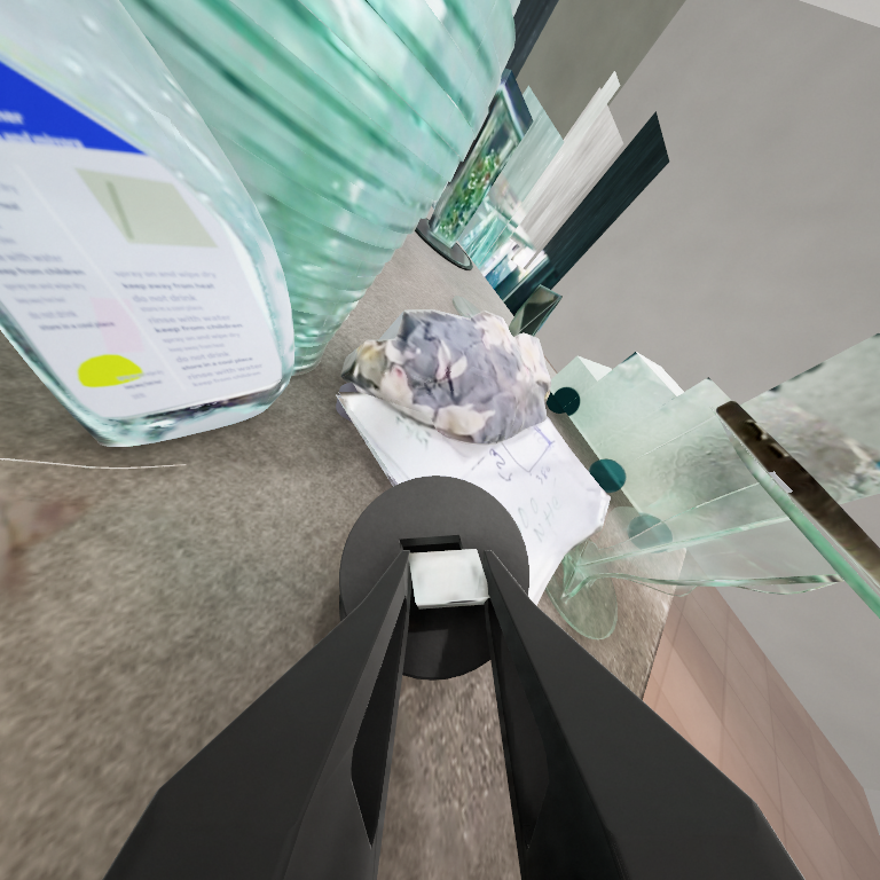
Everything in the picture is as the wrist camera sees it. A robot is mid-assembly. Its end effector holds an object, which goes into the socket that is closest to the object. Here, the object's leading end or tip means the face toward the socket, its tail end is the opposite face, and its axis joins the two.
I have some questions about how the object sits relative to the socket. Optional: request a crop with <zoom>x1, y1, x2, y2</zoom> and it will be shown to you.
<zoom>330, 480, 550, 700</zoom>
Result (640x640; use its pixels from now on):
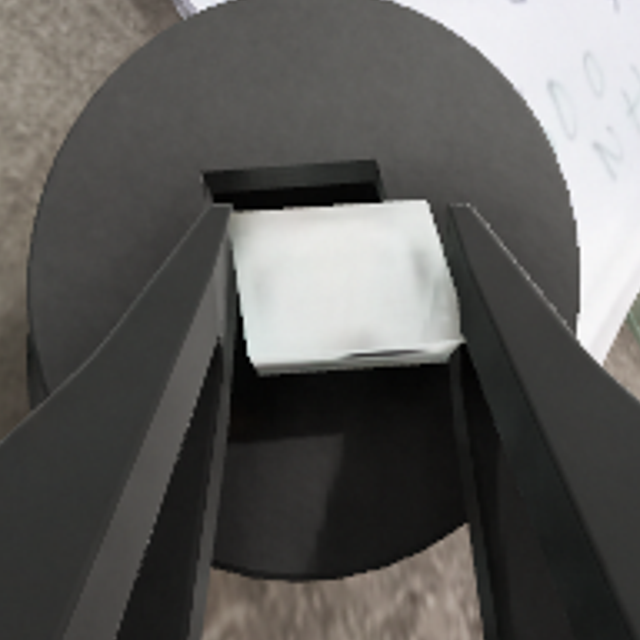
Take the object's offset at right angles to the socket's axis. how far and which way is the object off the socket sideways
6 mm right
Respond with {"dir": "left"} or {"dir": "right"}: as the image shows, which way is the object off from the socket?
{"dir": "right"}
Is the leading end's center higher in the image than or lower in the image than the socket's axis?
Lower
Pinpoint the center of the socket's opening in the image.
[301, 226]
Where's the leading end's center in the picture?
[342, 302]
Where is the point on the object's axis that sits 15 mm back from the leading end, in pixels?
[343, 277]
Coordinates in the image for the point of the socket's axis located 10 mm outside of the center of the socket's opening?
[297, 206]
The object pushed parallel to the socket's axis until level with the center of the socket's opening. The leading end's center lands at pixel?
[342, 303]
